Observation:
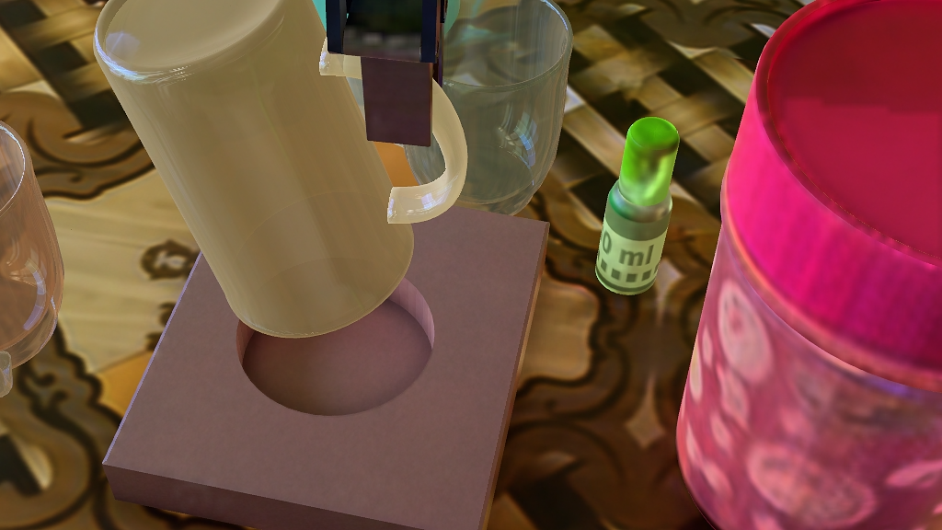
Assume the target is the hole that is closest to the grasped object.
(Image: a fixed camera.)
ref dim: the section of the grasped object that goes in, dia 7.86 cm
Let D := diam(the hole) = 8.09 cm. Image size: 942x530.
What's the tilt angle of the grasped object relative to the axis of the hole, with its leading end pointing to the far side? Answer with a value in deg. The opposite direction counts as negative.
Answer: -4
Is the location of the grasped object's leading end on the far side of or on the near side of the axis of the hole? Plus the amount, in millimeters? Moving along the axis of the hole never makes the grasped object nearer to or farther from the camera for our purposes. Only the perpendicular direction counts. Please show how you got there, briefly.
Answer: Leading end at (319,260), hole at (335,332)
Gap along the axis ≈ 29.3 mm
Pushed straight in, it lands at (323,305)
Its miss has a component of 28.1 px to the far side
Scale that way ≈ 1.91 px/mm
Offset = 28.1 / 1.91 = 14.7 mm
Answer: far side, 14.7 mm
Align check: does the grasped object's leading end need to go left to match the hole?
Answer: no
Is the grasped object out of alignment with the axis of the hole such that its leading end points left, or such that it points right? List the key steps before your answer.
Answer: Leading end at (319,260)
50 mm back along its center line: (276,172)
If it were straight, that would be at (311,172)
The difference has a component of 34.8 px left
At about 2.73 px/mm, that's 34.8 / 2.73 = 12.7 mm
Its rear end leans asin(12.7 / 50) = 15° that way, so its leading end points right
Answer: right
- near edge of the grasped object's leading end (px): (323,335)
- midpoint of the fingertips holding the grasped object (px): (405,105)
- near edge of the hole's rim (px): (343,415)
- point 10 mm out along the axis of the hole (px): (334,317)
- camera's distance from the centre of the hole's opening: 50.5 cm
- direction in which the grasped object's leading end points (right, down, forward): [0.23, 0.65, 0.73]
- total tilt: 15°
